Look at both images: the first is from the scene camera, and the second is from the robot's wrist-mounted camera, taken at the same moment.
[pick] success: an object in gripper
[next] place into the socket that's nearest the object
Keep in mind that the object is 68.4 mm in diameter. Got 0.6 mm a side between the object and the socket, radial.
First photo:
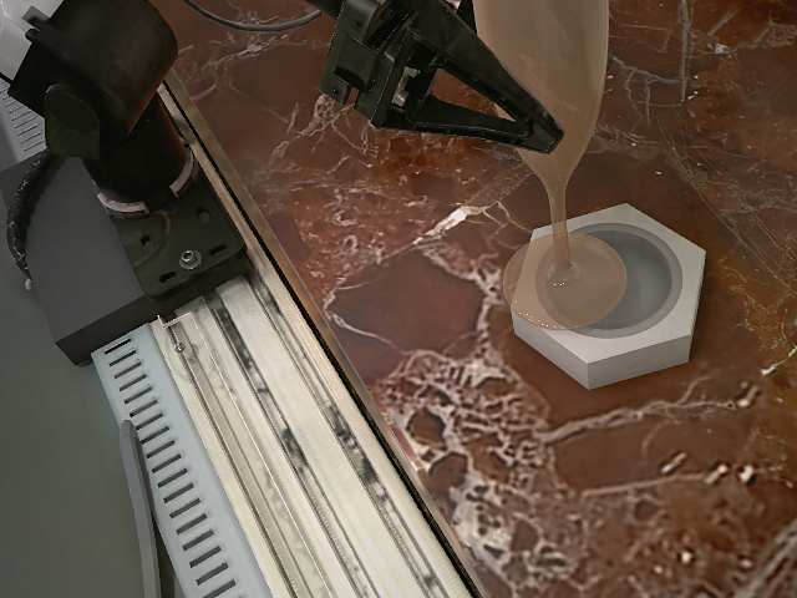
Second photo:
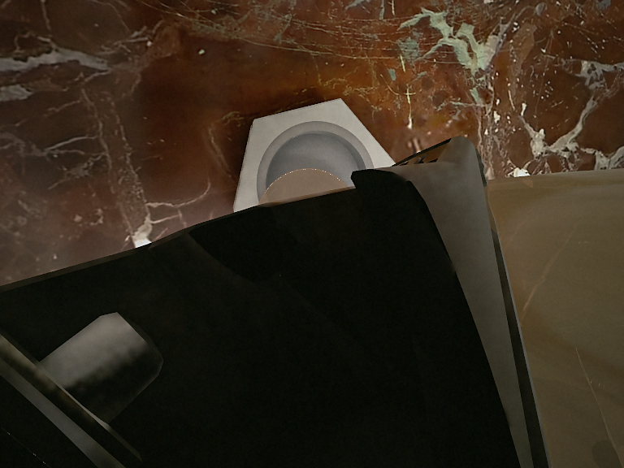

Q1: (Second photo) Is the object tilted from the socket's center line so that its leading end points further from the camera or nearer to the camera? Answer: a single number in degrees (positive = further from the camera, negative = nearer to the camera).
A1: 1

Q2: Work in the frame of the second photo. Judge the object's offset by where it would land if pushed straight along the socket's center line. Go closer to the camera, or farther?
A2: Farther.

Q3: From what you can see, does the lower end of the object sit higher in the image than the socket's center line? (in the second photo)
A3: no

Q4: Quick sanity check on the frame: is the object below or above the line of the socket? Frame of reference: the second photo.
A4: Below

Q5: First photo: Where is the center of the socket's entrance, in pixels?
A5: (607, 278)

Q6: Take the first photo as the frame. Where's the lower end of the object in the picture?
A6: (564, 281)

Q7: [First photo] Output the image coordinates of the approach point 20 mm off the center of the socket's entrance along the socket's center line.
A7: (607, 256)

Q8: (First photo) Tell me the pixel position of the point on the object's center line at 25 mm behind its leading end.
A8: (561, 252)

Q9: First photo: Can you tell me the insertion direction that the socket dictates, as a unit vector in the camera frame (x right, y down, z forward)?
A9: [0.19, 0.58, 0.79]

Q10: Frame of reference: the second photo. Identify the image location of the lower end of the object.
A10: (308, 222)

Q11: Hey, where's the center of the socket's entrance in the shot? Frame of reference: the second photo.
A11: (319, 186)

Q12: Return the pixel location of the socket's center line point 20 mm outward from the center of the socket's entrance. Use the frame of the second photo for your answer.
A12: (328, 186)

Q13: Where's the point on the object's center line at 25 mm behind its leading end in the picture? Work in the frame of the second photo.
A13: (318, 227)

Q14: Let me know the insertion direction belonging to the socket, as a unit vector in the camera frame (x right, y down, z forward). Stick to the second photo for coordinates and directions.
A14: [-0.25, -0.17, 0.95]

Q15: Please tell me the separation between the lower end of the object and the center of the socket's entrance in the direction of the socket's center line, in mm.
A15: 6 mm

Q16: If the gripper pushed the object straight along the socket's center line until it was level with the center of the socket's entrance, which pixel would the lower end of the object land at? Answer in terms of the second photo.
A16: (306, 221)

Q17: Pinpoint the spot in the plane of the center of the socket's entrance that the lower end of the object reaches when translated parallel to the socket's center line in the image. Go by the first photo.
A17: (564, 286)
